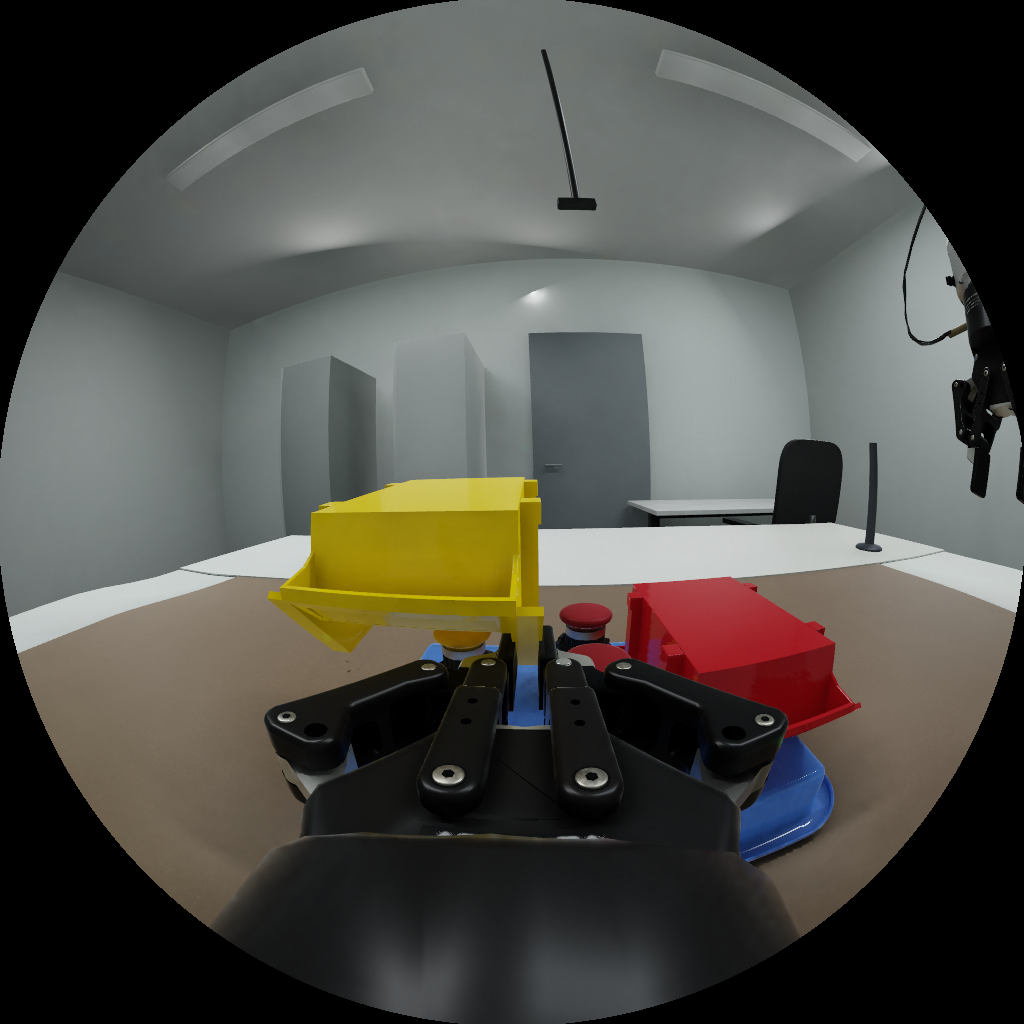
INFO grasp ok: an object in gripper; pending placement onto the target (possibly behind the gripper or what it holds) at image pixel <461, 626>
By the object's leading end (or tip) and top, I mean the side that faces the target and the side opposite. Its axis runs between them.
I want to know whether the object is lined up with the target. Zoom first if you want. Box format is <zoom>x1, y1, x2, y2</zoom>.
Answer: <zoom>250, 450, 550, 750</zoom>
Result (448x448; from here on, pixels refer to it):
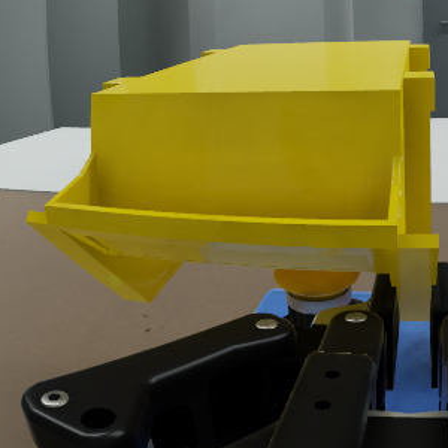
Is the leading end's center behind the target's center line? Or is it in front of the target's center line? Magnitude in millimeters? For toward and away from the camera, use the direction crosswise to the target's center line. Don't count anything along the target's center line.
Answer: Behind, 2 mm
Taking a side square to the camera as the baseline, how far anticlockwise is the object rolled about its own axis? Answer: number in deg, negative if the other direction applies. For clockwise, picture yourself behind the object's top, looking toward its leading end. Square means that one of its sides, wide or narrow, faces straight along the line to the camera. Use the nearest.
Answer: -13.6
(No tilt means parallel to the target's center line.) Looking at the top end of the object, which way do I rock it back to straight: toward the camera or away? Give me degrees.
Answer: Away from the camera, 4.4°
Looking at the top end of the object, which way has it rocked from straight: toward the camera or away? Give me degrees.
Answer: Toward the camera, 4.4°
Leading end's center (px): (307, 228)
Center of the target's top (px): (315, 264)
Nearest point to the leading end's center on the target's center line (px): (313, 229)
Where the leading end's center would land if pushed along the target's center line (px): (309, 262)
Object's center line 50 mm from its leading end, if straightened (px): (299, 118)
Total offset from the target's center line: 3 mm
